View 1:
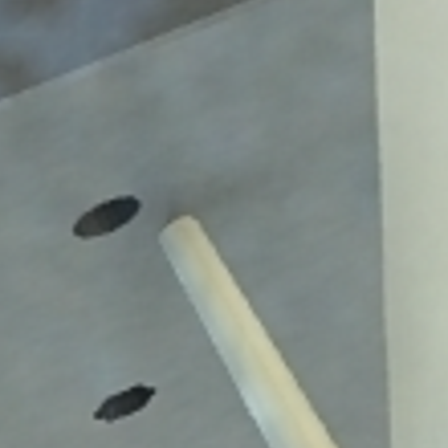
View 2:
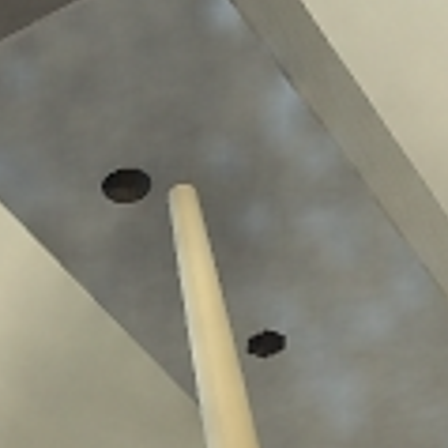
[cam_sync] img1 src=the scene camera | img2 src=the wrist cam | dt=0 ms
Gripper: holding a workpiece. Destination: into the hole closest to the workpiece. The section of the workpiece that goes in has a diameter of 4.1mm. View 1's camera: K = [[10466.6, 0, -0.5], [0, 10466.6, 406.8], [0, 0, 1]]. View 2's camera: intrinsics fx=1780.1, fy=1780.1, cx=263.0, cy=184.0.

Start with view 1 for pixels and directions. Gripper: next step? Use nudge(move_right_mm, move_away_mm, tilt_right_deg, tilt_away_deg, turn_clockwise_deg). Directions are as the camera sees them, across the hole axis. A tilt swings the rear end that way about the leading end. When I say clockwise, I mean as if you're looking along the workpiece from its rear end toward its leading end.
nudge(-4.5, -4.3, -4, 5, 0)
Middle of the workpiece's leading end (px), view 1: (176, 227)
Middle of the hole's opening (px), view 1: (106, 217)
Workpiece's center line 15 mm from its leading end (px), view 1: (261, 376)
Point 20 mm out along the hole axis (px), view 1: (209, 434)
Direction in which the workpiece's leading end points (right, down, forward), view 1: [-0.43, -0.77, 0.47]
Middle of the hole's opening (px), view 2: (126, 186)
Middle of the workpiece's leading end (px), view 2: (181, 193)
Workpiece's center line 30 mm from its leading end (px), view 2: (218, 375)
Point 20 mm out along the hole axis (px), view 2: (147, 316)
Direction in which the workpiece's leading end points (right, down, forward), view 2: [-0.16, -0.61, 0.77]
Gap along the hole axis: 1.4 mm
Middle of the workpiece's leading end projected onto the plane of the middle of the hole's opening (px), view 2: (180, 185)
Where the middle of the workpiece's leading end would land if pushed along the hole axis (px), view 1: (169, 212)
